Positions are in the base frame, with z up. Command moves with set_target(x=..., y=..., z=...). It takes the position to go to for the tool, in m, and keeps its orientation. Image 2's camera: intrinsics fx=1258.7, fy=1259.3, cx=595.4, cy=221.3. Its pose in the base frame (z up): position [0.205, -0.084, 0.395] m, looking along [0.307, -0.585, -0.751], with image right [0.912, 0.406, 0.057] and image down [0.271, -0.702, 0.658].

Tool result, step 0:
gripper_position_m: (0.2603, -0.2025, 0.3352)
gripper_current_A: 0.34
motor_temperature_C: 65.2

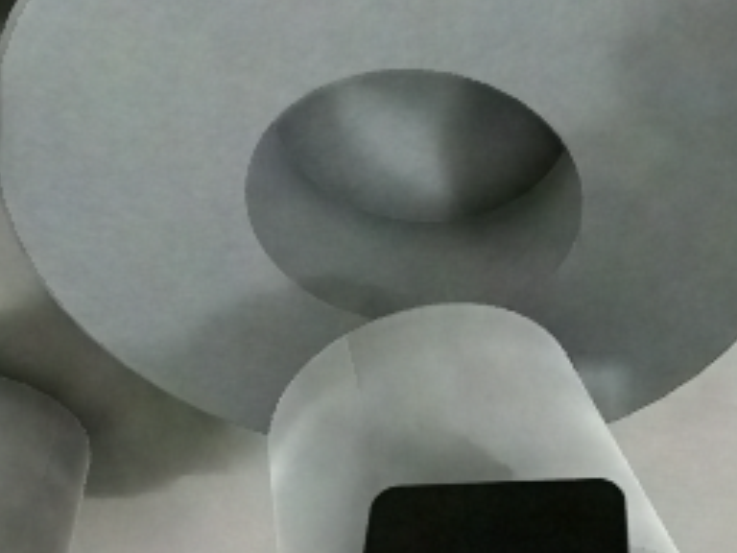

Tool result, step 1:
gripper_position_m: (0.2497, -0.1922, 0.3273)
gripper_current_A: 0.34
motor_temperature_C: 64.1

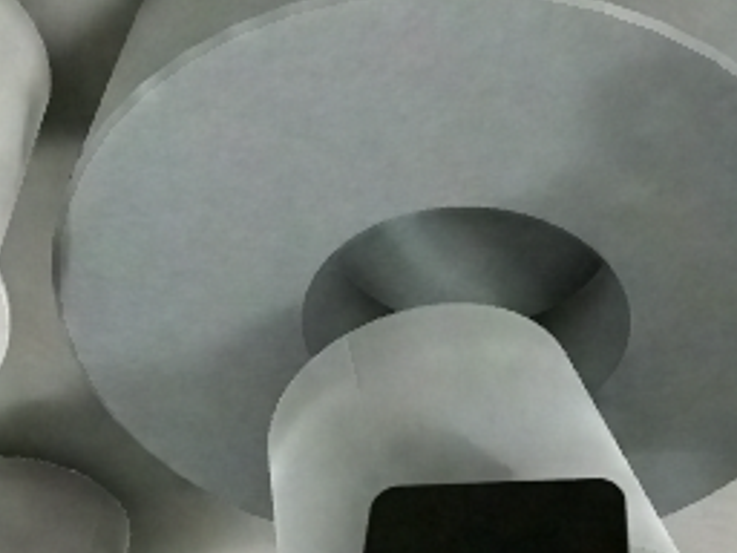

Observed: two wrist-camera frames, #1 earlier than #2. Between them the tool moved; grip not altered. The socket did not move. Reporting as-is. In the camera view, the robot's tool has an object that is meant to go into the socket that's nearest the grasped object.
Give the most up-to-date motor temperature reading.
64.1 C

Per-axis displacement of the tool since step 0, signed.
(-0.0106, 0.0103, -0.0079)

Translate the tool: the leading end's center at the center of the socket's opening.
set_target(x=0.2530, y=-0.1865, z=0.3173)

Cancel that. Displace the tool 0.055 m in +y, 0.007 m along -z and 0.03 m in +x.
set_target(x=0.2797, y=-0.1372, z=0.3203)
